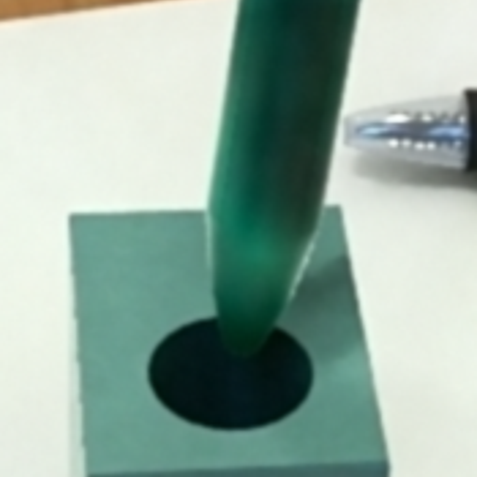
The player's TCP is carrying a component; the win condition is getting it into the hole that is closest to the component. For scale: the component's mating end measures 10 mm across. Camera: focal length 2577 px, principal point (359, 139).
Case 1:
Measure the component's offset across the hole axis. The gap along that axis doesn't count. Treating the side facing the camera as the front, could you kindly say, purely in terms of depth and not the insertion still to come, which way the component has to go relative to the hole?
Toward the front
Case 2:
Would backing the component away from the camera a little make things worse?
Yes
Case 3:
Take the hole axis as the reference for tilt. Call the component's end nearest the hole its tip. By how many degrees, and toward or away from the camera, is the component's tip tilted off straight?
13 degrees, toward the camera.
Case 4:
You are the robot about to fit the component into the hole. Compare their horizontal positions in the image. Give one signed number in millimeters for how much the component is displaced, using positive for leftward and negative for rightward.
-0.8 mm
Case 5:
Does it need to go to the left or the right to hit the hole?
left
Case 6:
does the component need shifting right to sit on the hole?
no
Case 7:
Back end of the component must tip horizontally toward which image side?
Left
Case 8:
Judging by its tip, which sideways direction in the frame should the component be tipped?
Right
